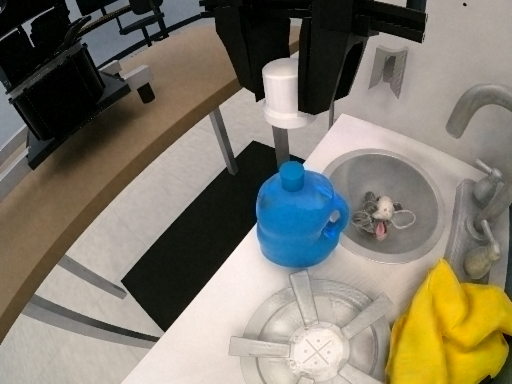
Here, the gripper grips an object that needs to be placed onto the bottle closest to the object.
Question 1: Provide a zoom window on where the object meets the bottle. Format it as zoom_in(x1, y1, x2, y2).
zoom_in(190, 40, 390, 240)
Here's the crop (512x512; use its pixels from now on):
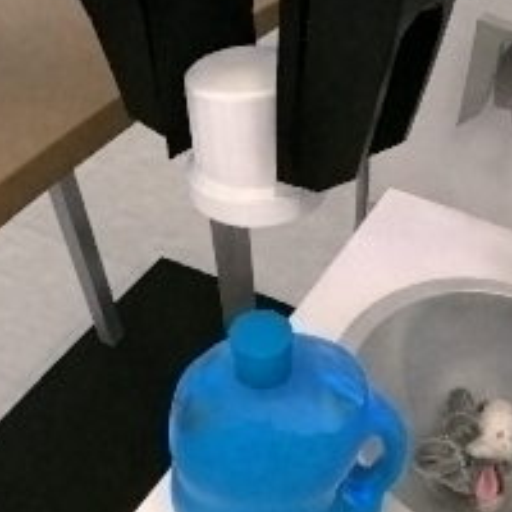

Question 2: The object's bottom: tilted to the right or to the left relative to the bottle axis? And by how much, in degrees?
1° right

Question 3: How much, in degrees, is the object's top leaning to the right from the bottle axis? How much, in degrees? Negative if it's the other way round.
-1

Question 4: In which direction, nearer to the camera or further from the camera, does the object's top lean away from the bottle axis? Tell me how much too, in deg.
2° nearer

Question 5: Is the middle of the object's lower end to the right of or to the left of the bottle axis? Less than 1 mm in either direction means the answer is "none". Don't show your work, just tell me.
Right

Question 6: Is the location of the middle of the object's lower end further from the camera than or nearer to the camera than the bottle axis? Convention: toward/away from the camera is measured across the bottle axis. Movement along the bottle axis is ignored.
Nearer

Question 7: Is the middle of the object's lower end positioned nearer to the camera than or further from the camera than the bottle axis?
Nearer
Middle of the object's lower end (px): [260, 184]
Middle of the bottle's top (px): [260, 331]
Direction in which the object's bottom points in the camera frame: [0.18, 0.58, 0.79]
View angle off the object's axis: 55°
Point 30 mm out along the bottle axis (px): [253, 231]
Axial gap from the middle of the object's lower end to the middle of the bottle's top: 45.0 mm
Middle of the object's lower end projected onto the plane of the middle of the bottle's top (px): [271, 348]
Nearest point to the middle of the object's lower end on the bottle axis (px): [247, 169]
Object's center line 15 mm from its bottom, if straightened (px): [254, 111]
